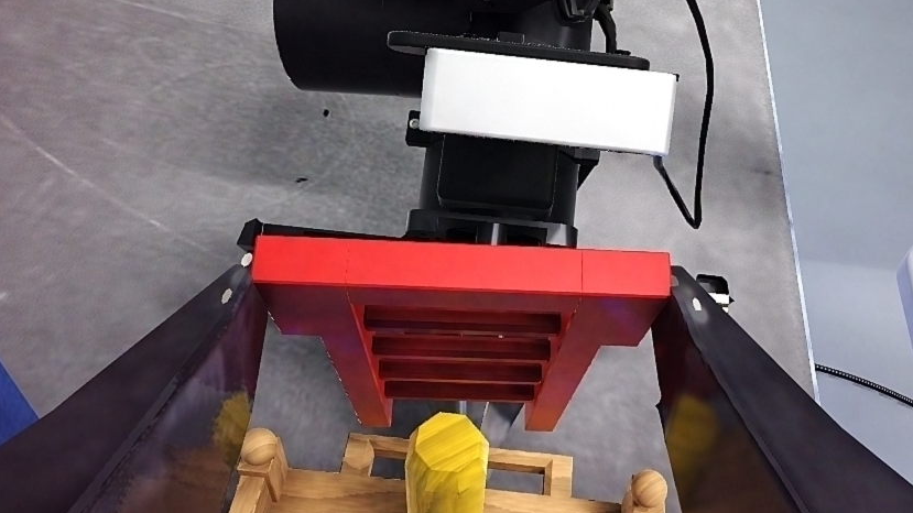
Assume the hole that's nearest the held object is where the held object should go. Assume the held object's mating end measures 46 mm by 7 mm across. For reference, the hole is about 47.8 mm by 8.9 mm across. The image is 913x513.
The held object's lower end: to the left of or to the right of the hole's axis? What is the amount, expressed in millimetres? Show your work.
Bottom at (458, 418), hole at (457, 467)
Gap along the axis ≈ 26.4 mm
Pushed straight in, it lands at (456, 467)
Its miss has a component of 1.2 px to the left
Scale that way ≈ 3.71 px/mm
Offset = 1.2 / 3.71 = 0.3 mm
Answer: left, 0.3 mm
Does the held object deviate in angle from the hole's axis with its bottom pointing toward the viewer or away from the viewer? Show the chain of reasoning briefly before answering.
If it were straight, the held object would be seen about 29° from end-on
It's seen about 12° from end-on
Its back end leans 29 - 12 = 17° toward the viewer, so its bottom points away from the viewer
Answer: away
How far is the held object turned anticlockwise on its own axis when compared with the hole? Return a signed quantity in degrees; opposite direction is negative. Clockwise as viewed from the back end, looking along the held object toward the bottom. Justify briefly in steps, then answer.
Across its bottom, its midline runs from (368, 416) to (546, 421)
Matched to the hole, that would run from (370, 408) to (546, 428)
So it's rolled about 5° anticlockwise
Answer: 5
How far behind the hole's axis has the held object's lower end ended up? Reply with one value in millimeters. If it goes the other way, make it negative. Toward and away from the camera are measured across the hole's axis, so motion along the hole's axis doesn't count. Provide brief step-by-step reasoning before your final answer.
Bottom at (458, 418), hole at (457, 467)
Gap along the axis ≈ 26.4 mm
Pushed straight in, it lands at (456, 467)
Its miss has a component of 0.3 px toward the viewer
Scale that way ≈ 3.46 px/mm
Offset = 0.3 / 3.46 = 0.1 mm
Answer: -0.1
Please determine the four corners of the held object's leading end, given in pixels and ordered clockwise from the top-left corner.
(369, 406), (546, 411), (546, 430), (368, 426)
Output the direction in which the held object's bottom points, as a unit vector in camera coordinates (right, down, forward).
[-0.08, 0.42, 0.91]
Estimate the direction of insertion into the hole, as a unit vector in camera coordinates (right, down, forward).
[-0.08, 0.67, 0.74]
